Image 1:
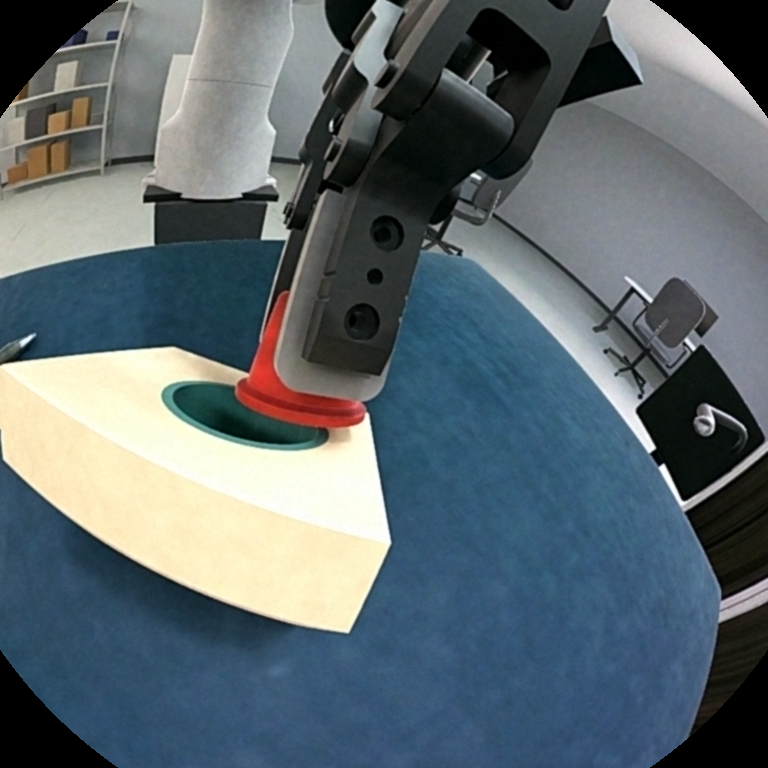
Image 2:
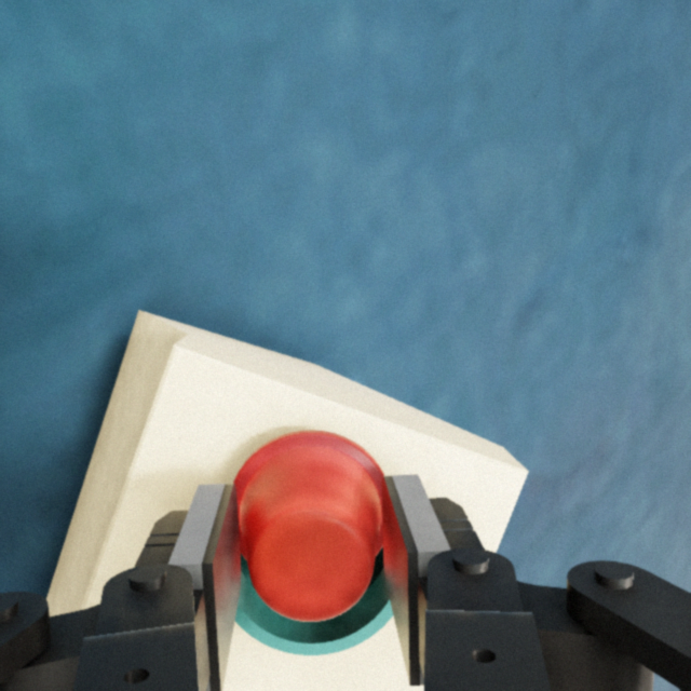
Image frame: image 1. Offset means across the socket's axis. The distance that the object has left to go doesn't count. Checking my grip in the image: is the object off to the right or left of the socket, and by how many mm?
Right, 12.7 mm
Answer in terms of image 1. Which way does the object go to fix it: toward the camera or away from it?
Toward the camera, 2.8 mm.
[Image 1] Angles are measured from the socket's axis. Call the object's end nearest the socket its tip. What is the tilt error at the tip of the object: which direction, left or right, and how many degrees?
Right, 5.0°
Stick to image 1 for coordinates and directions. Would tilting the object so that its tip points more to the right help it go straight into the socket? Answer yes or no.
no
